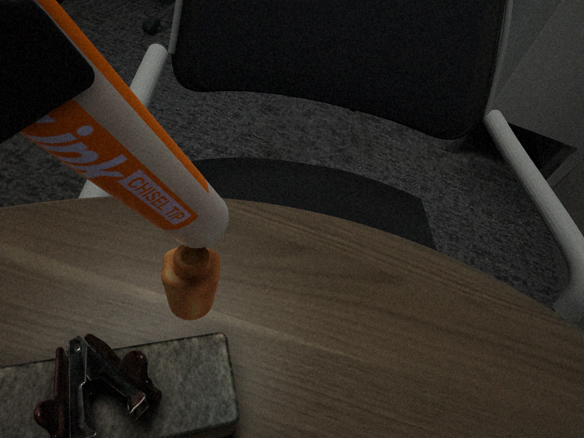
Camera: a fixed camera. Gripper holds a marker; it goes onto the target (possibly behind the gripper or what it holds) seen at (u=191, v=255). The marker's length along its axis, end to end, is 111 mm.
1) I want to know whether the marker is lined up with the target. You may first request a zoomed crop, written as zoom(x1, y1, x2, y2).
zoom(100, 110, 280, 290)
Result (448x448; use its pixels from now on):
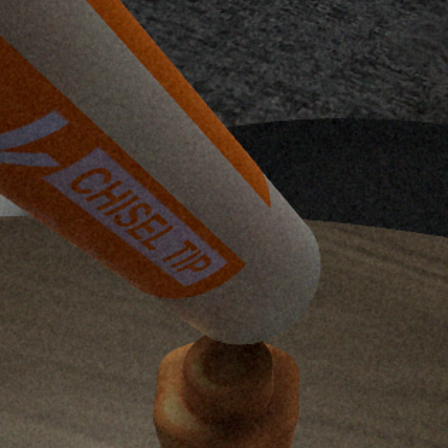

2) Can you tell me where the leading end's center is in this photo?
[250, 274]

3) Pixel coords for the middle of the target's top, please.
[229, 362]

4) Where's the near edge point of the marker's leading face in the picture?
[258, 343]

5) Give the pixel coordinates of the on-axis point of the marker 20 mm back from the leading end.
[172, 202]

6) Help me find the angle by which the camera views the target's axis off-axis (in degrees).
34

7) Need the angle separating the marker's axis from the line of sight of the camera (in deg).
32

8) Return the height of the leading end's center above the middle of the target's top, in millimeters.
11.2

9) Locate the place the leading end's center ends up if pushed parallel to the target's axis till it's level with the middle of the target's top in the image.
[248, 330]

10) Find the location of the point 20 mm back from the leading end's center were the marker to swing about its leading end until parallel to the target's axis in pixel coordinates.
[255, 151]

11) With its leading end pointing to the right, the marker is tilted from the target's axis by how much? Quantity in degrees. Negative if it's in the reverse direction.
24

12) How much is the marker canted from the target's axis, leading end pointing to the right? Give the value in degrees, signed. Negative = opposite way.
24

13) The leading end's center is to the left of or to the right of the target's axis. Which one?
Right

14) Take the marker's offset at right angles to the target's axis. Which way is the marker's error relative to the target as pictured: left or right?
Right

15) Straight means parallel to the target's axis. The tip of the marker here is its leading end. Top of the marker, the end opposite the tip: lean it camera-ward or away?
Away

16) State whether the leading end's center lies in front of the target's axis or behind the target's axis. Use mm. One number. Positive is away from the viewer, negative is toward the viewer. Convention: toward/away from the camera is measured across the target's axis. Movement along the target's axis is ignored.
4.9

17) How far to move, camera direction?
4.9 mm toward the camera.
